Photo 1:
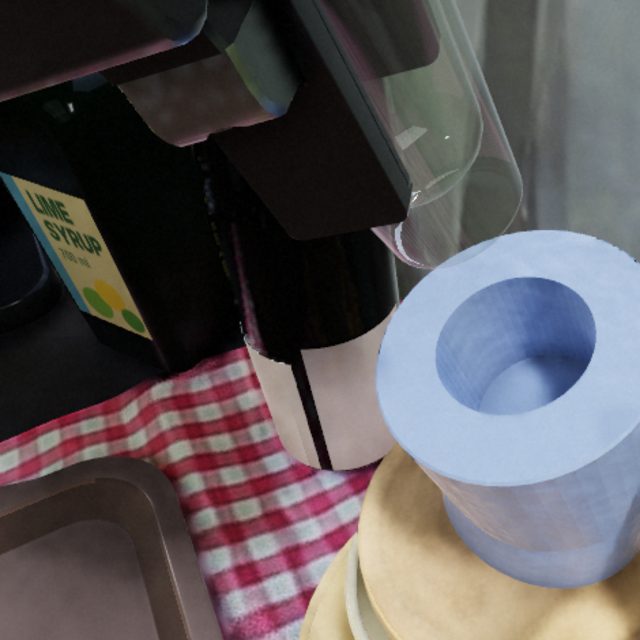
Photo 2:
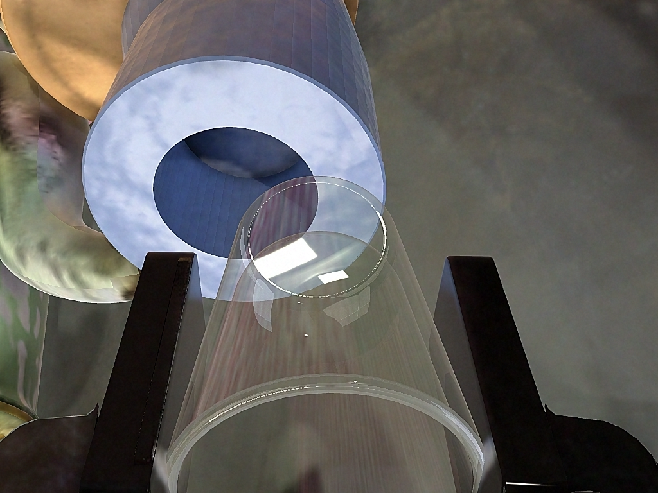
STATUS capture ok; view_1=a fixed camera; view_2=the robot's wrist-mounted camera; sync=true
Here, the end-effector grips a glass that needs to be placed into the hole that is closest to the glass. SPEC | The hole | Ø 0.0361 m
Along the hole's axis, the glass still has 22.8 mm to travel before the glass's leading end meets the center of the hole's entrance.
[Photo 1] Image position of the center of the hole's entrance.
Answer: (512, 341)

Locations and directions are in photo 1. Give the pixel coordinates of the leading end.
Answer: (458, 216)

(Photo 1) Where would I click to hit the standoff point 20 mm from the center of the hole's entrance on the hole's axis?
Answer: (487, 285)

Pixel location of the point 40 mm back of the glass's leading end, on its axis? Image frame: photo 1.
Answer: (349, 47)

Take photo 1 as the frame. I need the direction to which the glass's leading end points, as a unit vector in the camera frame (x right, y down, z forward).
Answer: [0.44, 0.51, 0.73]

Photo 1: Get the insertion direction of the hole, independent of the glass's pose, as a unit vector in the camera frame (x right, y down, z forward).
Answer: [0.32, 0.53, 0.79]

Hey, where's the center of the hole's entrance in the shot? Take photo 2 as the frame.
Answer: (236, 198)

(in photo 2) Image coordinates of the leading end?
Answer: (316, 243)

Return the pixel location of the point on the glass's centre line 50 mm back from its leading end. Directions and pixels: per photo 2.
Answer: (324, 458)

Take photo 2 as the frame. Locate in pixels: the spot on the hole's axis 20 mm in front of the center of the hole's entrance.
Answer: (227, 259)

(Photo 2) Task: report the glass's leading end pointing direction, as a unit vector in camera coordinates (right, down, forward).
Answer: [-0.04, -0.54, 0.84]

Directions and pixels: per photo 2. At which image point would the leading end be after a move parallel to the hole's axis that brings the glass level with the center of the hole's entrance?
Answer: (315, 174)

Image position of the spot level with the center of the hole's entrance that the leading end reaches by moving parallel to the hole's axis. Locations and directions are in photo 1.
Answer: (488, 283)

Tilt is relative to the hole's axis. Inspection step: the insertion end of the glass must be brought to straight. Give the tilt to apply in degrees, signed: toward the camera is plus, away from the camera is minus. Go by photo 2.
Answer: 8°

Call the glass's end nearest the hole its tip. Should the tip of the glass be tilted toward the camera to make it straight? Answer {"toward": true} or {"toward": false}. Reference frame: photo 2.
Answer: {"toward": true}

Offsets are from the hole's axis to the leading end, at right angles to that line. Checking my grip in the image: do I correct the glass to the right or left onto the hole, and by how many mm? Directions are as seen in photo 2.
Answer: Left, 16.9 mm

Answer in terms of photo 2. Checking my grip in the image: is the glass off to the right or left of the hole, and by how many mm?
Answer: Right, 16.9 mm

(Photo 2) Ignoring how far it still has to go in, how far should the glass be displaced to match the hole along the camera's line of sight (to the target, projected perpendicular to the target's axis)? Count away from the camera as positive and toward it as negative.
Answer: +8.0 mm

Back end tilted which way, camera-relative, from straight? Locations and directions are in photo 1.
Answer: Away from the camera.

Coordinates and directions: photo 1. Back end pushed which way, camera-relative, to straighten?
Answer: Toward the camera.
